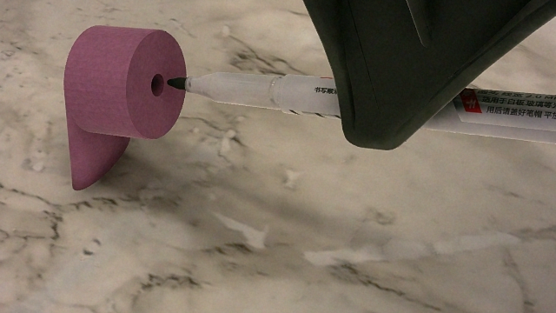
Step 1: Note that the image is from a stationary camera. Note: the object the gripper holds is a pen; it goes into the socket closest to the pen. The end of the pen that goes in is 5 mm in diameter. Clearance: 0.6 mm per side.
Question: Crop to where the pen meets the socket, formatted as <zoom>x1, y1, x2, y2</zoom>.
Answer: <zoom>140, 0, 300, 160</zoom>
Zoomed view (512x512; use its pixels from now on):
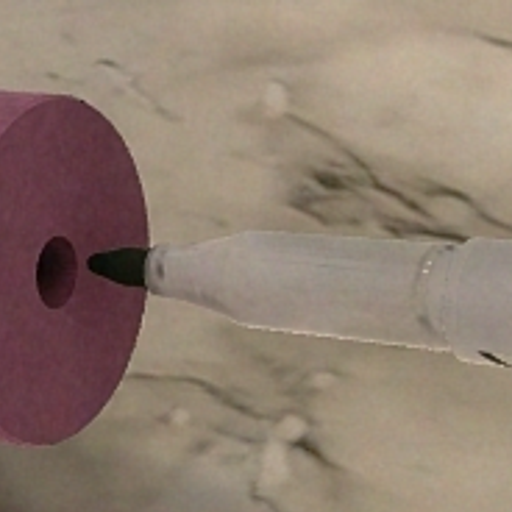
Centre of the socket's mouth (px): (56, 272)
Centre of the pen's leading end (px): (88, 262)
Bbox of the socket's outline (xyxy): [36, 235, 77, 309]
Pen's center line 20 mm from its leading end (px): (291, 282)
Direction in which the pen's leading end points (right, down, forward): [-0.89, -0.11, 0.45]
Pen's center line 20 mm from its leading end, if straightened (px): (292, 282)
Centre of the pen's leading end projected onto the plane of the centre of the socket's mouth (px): (83, 262)
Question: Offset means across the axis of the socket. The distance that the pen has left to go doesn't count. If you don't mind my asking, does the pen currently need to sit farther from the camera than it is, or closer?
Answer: closer
